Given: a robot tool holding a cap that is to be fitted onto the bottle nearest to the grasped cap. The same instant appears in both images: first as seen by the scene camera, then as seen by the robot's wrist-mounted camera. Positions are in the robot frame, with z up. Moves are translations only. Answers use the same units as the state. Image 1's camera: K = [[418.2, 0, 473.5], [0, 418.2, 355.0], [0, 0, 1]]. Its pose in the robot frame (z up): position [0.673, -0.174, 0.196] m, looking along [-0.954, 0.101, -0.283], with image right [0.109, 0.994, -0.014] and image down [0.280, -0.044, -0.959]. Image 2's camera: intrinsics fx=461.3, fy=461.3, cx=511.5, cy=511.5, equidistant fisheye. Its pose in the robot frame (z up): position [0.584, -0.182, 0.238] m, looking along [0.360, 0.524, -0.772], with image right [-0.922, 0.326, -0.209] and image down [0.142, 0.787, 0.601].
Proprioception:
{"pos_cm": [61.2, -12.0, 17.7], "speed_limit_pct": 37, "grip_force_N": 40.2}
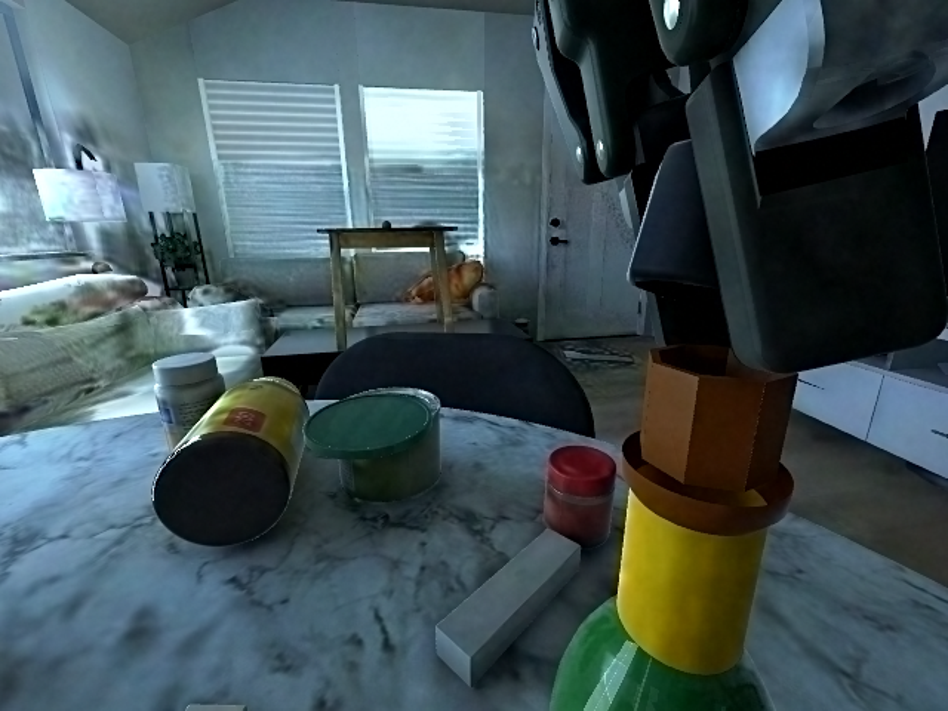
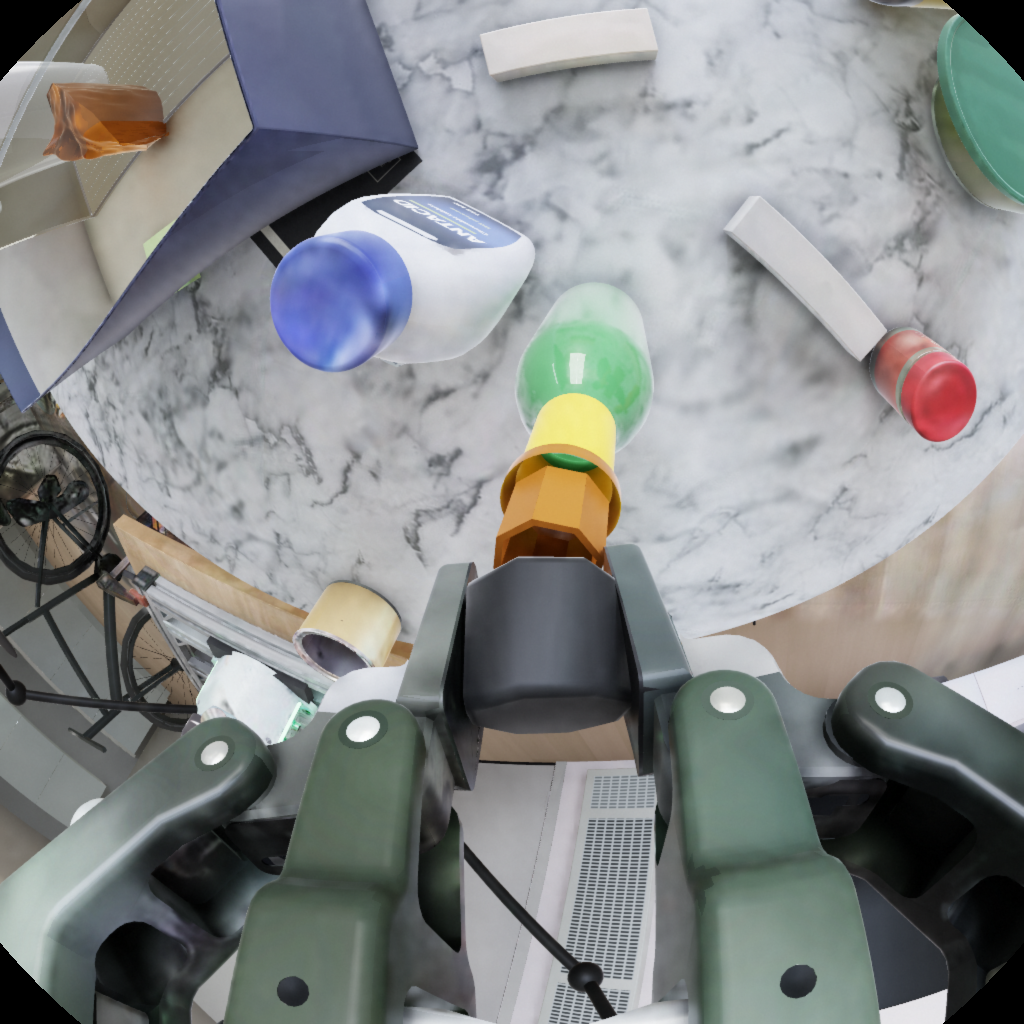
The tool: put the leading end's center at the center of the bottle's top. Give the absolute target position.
[61.4, -11.7, 16.7]

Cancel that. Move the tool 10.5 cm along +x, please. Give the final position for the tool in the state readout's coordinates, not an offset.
[71.7, -12.0, 17.7]
